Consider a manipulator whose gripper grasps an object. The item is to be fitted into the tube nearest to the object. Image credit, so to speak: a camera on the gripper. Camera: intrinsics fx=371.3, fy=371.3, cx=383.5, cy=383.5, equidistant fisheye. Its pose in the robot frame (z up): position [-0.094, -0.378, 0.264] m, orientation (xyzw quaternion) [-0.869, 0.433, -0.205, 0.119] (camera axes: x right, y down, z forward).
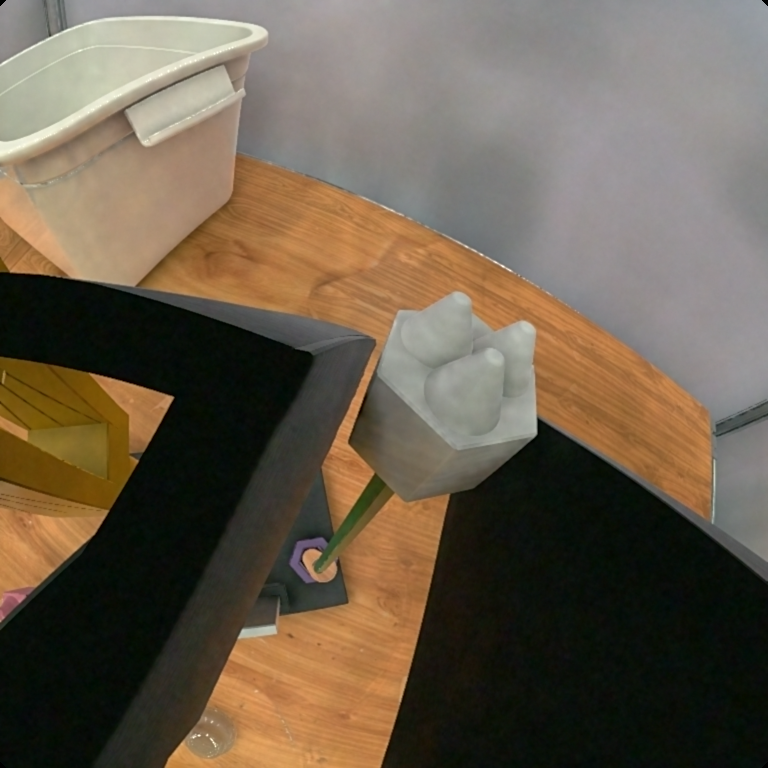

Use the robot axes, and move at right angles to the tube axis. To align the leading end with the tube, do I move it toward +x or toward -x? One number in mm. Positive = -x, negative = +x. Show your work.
Move to the right ≈ 2.5 mm, along [0.56, -0.83, 0.00]
Move toward the bottom of the picture ≈ -0.1 mm, along [-0.83, -0.56, 0.00]
x: 2.5 × 0.56 + -0.1 × -0.83 = 1.5 mm
=> -1.5
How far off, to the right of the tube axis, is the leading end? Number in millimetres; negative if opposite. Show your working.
Leading end at (318, 569), tube at (322, 568)
Gap along the axis ≈ 3.7 mm
Pushed straight in, it lands at (317, 568)
Its miss has a component of 5.5 px to the left
Scale that way ≈ 2.2 px/mm
Offset = 5.5 / 2.2 = 2.5 mm
=> -2.5
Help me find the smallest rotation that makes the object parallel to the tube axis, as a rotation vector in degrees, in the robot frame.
[7, -12, 0]
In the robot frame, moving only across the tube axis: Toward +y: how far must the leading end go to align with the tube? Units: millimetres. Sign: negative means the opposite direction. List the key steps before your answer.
Move to the right ≈ 2.5 mm, along [0.56, -0.83, 0.00]
Move toward the bottom of the picture ≈ -0.1 mm, along [-0.83, -0.56, 0.00]
y: 2.5 × -0.83 + -0.1 × -0.56 = -2.0 mm
=> -2.0
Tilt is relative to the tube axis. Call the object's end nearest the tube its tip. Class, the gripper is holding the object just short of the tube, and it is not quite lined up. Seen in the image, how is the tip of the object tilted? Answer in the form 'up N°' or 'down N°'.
down 14°
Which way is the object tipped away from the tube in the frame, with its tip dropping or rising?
dropping
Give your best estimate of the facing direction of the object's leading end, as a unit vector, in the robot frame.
[-0.22, -0.11, -0.97]
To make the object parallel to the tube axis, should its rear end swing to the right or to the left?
Left
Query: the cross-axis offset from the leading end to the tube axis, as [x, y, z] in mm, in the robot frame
[1.4, -2.0, 0.0]
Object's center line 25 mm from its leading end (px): (325, 560)
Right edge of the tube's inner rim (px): (334, 569)
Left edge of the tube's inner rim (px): (311, 568)
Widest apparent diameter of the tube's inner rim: 23 px
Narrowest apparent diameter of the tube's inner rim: 22 px
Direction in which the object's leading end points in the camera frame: [-0.27, 0.59, 0.76]
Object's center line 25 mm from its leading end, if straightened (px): (323, 575)
